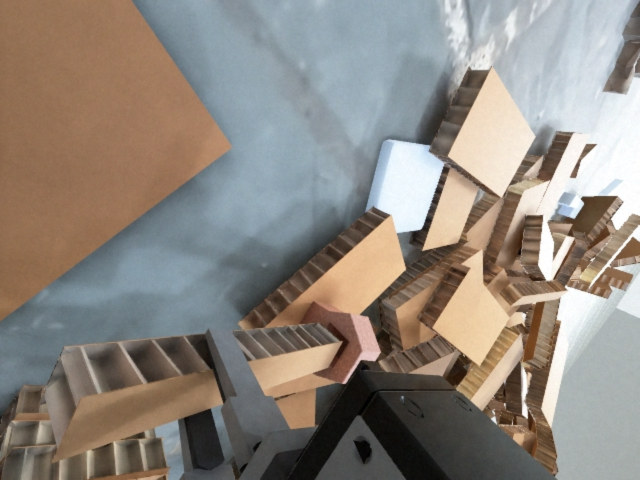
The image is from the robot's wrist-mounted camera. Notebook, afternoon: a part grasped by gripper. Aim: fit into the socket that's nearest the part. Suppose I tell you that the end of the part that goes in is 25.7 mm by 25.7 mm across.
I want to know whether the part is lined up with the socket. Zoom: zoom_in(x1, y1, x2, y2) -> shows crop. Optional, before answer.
zoom_in(210, 250, 380, 420)
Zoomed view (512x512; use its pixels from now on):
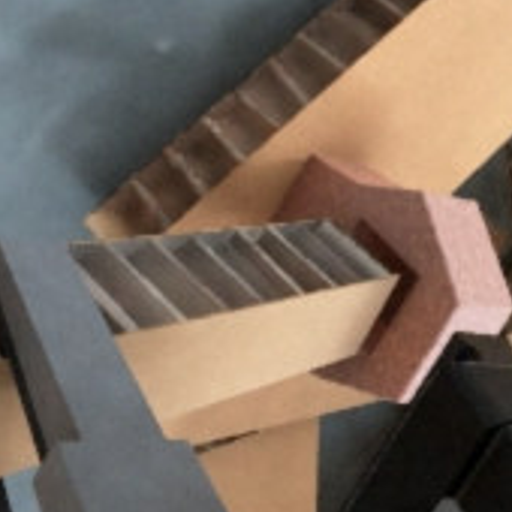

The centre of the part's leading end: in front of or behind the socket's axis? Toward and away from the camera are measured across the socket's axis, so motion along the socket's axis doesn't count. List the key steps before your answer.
Leading end at (344, 284), socket at (365, 284)
Gap along the axis ≈ 4.9 mm
Pushed straight in, it lands at (355, 285)
Its miss has a component of 9.9 px away from the viewer
Scale that way ≈ 2.75 px/mm
Offset = 9.9 / 2.75 = 3.6 mm
Answer: Behind

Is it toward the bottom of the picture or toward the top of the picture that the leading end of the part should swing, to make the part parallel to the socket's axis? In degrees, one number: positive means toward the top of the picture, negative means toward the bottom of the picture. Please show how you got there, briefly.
Leading end at (344, 284)
50 mm back along its center line: (231, 308)
If it were straight, that would be at (210, 275)
The difference has a component of 31.6 px toward the bottom of the picture
At about 4.51 px/mm, that's 31.6 / 4.51 = 7.0 mm
Its back end leans asin(7.0 / 50) = 8° that way, so its leading end points toward the top of the picture
Answer: -8

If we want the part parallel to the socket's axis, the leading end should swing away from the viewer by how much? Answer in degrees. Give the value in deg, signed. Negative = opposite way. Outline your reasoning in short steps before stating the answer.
Leading end at (344, 284)
50 mm back along its center line: (231, 308)
If it were straight, that would be at (210, 275)
The difference has a component of 21.3 px toward the viewer
At about 2.87 px/mm, that's 21.3 / 2.87 = 7.4 mm
Its back end leans asin(7.4 / 50) = 9° that way, so its leading end points away from the viewer
Answer: -9
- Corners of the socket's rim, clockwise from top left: (360, 216), (419, 276), (370, 356), (315, 291)
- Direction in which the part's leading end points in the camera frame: [0.54, 0.18, 0.82]
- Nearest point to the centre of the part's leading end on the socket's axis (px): (354, 283)
